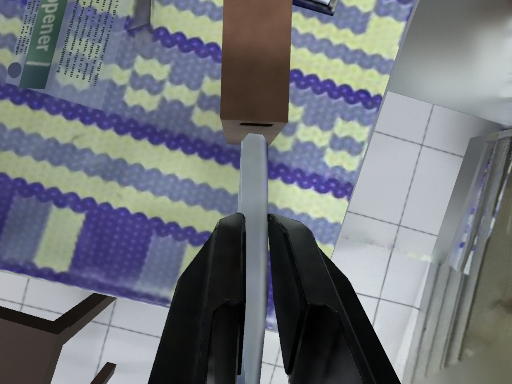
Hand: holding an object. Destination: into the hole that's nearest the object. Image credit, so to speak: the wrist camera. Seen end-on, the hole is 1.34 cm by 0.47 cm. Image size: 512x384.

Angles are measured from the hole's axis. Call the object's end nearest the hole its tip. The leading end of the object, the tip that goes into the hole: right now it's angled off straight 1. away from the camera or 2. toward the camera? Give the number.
1

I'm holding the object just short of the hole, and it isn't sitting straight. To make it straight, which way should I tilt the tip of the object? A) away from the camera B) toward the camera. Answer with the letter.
B

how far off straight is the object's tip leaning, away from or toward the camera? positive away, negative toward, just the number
+7°

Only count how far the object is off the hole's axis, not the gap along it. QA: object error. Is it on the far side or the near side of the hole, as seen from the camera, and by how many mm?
Far side, 3.4 mm

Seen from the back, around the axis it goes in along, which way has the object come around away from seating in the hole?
Clockwise

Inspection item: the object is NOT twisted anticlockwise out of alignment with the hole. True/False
True

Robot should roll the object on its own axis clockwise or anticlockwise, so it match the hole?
anticlockwise

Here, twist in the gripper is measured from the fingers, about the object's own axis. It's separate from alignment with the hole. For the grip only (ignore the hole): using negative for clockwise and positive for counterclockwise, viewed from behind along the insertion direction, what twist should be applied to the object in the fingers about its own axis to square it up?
11°

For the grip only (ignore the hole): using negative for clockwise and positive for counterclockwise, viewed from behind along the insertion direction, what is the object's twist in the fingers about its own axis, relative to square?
-11°

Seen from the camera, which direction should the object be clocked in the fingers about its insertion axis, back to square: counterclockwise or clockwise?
counterclockwise
